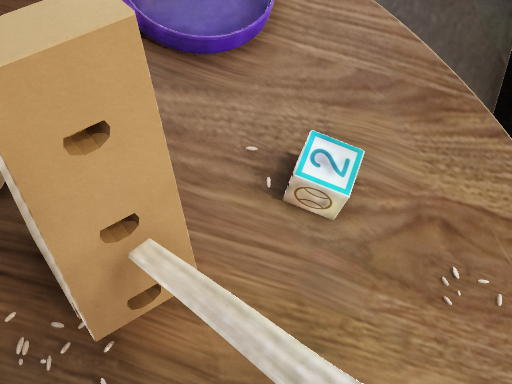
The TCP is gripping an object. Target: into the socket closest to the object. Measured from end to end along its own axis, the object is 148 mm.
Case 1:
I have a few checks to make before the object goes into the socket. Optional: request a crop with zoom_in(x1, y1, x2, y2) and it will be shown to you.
zoom_in(20, 190, 210, 380)
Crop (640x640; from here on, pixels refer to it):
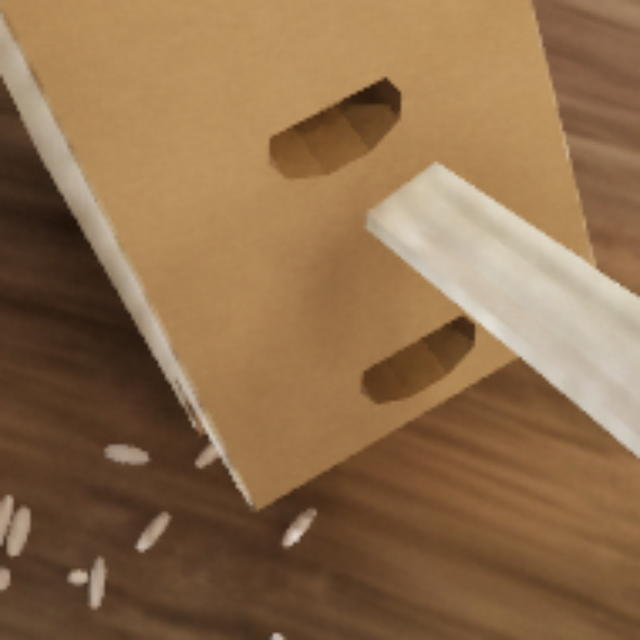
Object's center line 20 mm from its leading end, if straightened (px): (502, 328)
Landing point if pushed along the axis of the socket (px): (352, 126)
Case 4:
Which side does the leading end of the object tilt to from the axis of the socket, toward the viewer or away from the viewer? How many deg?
Away, 4°
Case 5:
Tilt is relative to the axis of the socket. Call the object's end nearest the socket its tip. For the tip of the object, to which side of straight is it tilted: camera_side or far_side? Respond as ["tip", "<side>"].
["tip", "far_side"]
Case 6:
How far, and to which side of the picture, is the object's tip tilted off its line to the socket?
12° to the left
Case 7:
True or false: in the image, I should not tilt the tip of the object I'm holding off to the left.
True
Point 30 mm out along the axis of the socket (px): (476, 324)
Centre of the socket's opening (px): (338, 135)
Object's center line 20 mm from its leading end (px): (530, 291)
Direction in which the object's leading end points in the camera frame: [-0.70, -0.38, 0.61]
